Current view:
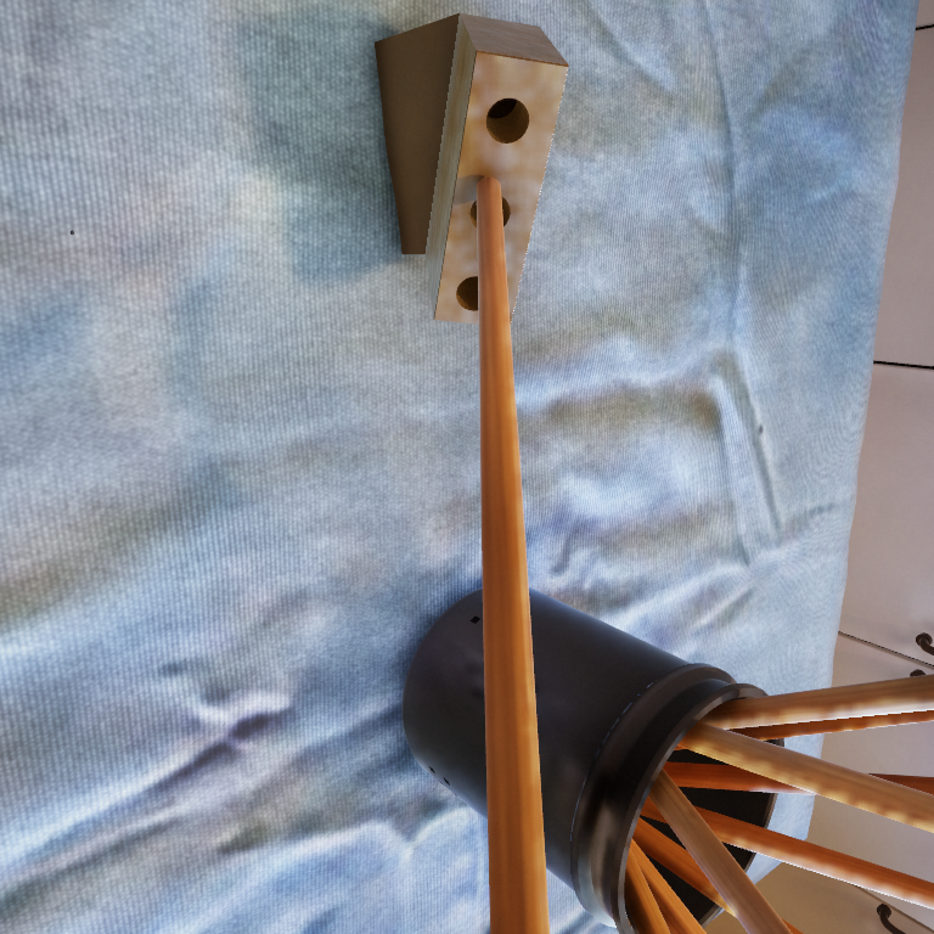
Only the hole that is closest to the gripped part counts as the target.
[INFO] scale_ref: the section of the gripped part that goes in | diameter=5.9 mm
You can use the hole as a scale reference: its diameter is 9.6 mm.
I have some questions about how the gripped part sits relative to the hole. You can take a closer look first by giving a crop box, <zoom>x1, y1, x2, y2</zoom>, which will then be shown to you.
<zoom>420, 40, 610, 230</zoom>
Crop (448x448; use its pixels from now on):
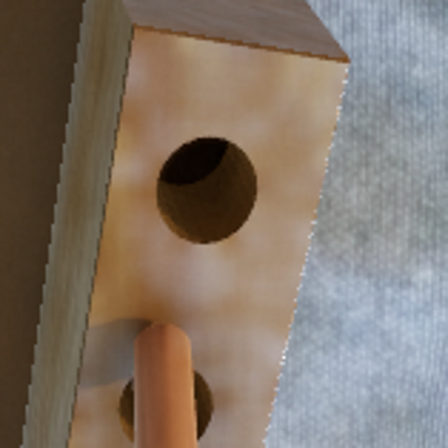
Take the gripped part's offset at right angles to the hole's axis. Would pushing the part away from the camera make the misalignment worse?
No
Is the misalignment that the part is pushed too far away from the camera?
No
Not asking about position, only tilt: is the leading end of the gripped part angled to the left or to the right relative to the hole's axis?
right
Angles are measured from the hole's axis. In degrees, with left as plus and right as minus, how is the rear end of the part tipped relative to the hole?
+9.1°
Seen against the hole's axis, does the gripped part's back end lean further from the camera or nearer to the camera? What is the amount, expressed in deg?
13.2° further
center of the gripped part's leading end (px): (161, 341)
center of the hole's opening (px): (165, 409)
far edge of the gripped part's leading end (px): (169, 364)
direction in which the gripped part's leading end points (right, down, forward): [-0.01, -0.82, 0.58]
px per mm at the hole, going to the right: 9.9
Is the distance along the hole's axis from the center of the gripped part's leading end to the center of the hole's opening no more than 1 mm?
yes
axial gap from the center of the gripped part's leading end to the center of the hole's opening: 0.7 mm
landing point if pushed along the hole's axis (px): (160, 338)
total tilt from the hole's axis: 16.0°
